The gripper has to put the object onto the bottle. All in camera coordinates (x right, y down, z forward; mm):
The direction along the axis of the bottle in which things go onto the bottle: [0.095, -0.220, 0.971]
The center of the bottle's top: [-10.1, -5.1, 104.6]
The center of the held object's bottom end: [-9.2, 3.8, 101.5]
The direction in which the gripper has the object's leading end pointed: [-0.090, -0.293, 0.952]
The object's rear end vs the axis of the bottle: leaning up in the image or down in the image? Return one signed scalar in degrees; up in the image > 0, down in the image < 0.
-4

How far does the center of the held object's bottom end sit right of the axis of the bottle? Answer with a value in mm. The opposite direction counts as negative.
1.4

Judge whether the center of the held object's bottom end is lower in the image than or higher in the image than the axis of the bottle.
lower

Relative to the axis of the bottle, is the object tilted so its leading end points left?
yes
